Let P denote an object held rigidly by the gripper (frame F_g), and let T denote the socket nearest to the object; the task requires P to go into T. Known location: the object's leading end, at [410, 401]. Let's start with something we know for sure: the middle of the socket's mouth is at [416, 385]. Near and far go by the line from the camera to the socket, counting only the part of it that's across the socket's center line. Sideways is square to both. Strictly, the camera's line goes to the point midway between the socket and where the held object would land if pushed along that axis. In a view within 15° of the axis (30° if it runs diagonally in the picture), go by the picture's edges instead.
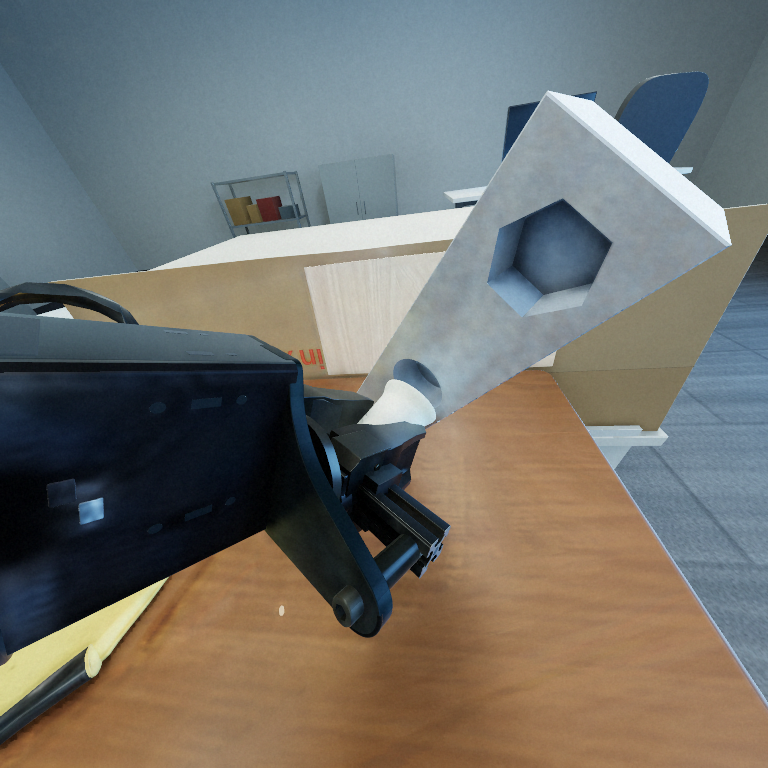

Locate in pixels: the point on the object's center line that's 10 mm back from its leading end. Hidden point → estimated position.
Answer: [398, 415]

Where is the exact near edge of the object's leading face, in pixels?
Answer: [421, 393]

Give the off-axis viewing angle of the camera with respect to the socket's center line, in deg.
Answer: 52°

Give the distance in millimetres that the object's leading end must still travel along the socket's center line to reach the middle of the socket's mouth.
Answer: 10 mm

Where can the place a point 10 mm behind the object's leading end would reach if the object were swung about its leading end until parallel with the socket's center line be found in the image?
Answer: [397, 412]

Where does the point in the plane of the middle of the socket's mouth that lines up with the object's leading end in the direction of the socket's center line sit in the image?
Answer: [421, 390]

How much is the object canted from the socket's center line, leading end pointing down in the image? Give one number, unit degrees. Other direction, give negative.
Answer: -7

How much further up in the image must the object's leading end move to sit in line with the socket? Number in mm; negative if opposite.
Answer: 4

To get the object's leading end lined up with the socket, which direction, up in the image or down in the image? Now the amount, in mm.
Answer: Up, 4 mm

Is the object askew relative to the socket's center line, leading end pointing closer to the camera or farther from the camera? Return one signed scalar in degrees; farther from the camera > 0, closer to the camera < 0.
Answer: -11

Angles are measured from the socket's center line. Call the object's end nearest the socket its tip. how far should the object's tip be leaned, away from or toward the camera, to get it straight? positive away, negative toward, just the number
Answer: +11°
